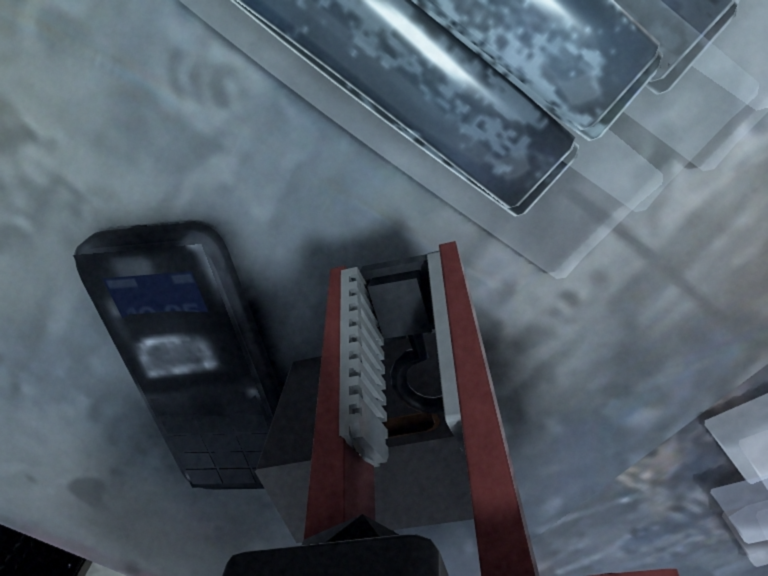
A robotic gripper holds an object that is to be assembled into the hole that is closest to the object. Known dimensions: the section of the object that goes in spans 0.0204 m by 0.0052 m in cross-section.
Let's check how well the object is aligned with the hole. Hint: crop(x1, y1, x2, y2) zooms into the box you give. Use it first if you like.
crop(310, 180, 640, 510)
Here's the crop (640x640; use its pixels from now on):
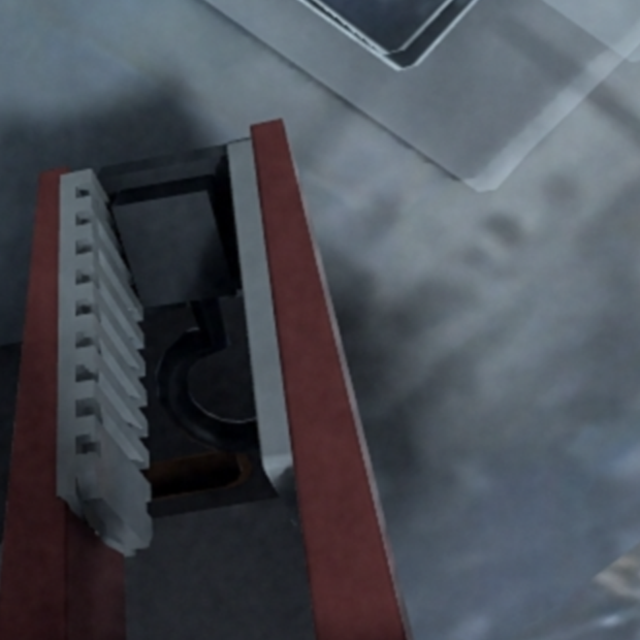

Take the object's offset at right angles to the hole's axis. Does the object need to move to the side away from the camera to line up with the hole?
Yes

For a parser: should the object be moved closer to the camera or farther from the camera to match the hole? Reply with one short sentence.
It should be moved farther from the camera.

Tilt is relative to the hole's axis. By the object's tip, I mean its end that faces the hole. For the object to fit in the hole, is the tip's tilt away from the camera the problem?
No

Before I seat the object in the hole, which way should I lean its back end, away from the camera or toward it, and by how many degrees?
Toward the camera, by 6.4 degrees.

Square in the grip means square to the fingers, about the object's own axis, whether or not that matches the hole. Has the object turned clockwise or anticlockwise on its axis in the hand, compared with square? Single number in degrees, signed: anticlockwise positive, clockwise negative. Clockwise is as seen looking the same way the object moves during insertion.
-6.4

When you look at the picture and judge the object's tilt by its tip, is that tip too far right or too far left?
The tip is too far left.

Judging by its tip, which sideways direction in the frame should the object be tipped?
Right

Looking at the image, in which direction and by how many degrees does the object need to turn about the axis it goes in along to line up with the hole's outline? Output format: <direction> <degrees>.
counterclockwise 7.5

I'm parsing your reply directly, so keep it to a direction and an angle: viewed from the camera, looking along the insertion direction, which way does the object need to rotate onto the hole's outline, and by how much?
counterclockwise 7.5°

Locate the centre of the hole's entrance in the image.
(168, 478)

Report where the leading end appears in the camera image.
(248, 450)

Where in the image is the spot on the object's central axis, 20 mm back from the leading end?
(211, 325)

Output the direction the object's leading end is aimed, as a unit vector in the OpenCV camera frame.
[0.27, 0.89, 0.36]

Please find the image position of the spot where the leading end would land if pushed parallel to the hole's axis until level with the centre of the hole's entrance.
(259, 486)
